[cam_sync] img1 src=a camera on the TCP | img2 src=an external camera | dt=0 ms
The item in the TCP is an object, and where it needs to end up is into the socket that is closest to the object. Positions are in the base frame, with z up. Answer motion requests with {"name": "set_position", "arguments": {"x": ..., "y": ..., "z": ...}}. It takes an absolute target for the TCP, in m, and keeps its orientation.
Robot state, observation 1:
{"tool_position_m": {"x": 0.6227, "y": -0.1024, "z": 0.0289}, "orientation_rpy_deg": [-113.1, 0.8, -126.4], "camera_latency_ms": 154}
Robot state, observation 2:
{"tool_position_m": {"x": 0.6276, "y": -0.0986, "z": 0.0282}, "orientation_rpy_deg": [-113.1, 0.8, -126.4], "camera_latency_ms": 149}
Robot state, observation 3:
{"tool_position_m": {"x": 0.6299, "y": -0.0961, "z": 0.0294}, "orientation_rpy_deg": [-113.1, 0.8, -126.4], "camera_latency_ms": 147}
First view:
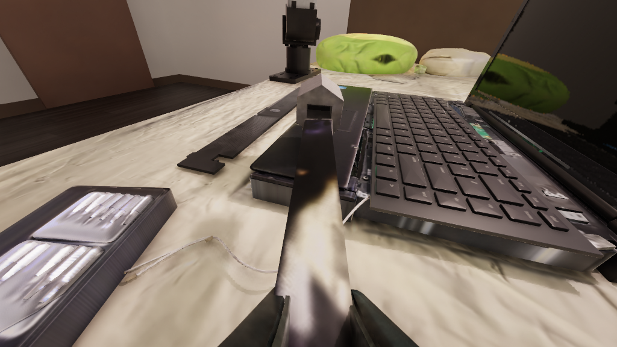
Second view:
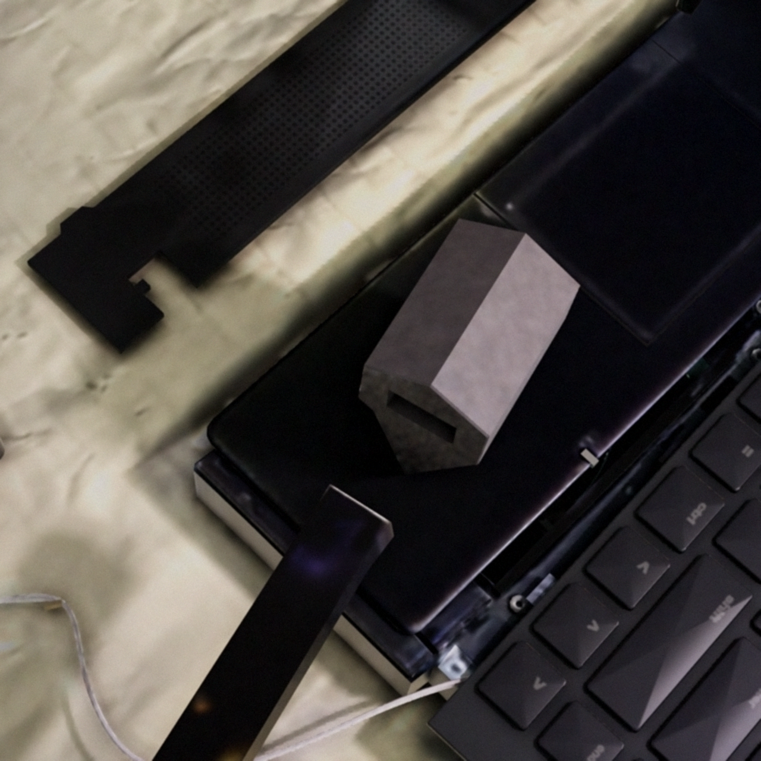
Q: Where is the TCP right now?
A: {"x": 0.6299, "y": -0.0961, "z": 0.0294}
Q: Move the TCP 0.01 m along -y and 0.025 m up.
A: {"name": "set_position", "arguments": {"x": 0.6299, "y": -0.1061, "z": 0.0544}}
